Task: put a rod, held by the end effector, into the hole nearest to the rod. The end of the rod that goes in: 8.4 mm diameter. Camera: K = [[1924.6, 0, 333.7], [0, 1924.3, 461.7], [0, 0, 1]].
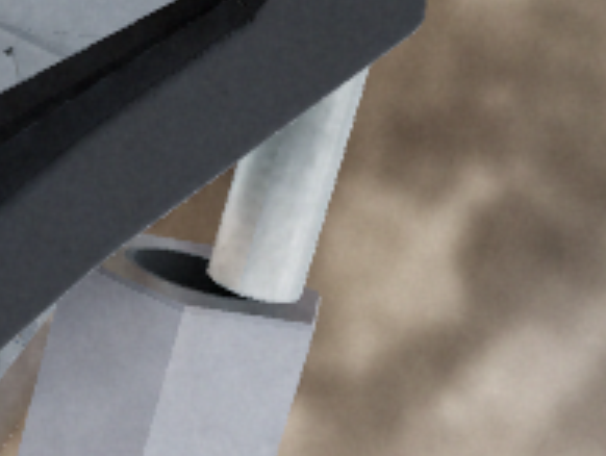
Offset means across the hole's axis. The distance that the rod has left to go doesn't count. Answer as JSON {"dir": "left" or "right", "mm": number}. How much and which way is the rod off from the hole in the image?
{"dir": "right", "mm": 4.7}
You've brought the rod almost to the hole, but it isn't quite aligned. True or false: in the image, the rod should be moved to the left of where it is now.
True
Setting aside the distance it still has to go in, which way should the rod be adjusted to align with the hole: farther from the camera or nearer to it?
Farther
